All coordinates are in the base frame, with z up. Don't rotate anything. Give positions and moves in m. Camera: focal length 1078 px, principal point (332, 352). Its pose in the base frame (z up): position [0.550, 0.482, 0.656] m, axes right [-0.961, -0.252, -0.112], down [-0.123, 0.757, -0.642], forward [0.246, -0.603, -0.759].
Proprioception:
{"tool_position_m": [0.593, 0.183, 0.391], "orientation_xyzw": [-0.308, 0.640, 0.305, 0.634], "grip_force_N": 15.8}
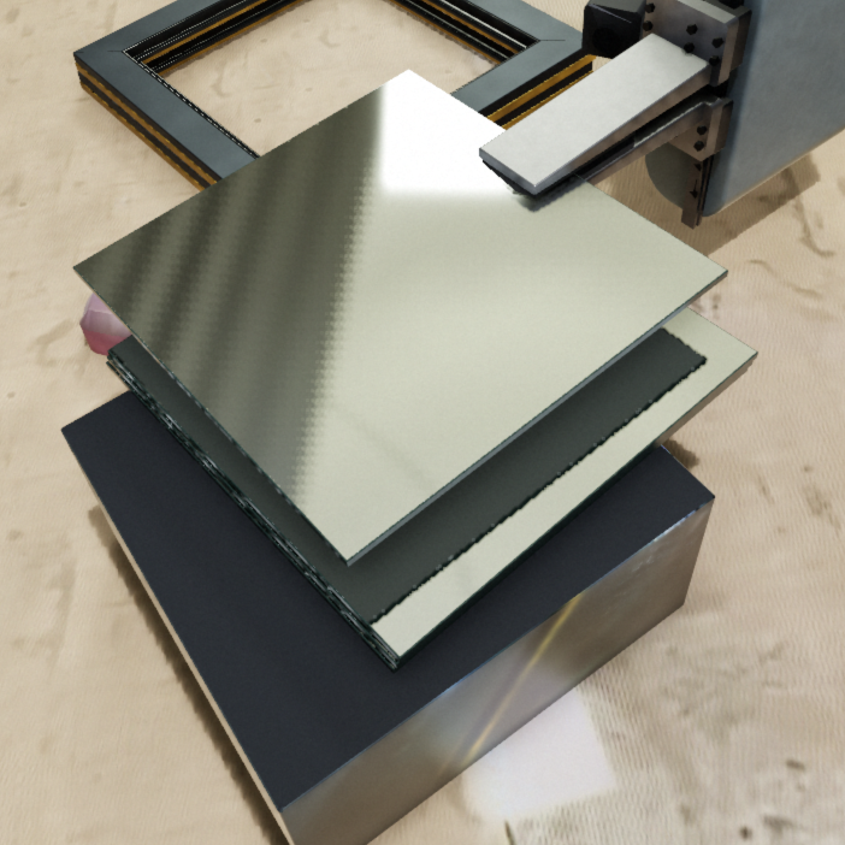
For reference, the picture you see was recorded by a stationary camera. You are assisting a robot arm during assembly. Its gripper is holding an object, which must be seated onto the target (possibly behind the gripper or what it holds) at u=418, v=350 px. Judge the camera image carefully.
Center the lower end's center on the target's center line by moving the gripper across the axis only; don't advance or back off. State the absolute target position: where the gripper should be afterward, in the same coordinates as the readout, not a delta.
[0.579, 0.198, 0.391]
